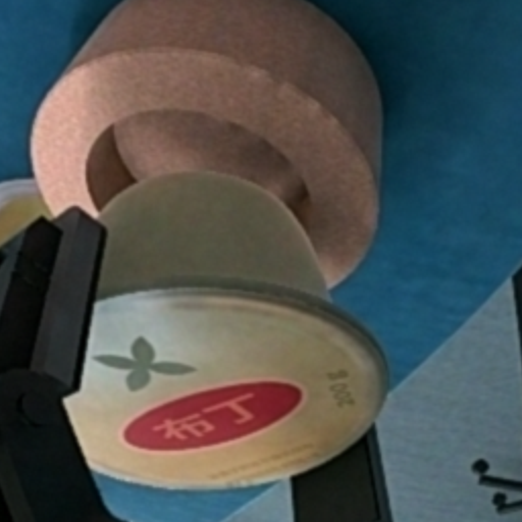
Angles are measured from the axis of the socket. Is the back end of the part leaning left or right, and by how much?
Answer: Right, 12.4°
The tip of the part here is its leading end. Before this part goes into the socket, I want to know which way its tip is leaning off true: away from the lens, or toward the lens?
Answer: Away from the lens
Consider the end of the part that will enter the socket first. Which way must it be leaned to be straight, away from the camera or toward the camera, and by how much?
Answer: Toward the camera, 9.5°
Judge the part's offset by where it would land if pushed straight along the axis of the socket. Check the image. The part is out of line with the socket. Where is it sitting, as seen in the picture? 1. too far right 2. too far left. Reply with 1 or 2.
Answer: 1
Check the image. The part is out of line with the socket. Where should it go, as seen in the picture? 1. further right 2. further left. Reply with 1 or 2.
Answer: 2
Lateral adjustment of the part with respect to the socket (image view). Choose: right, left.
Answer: Left
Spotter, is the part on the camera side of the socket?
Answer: No
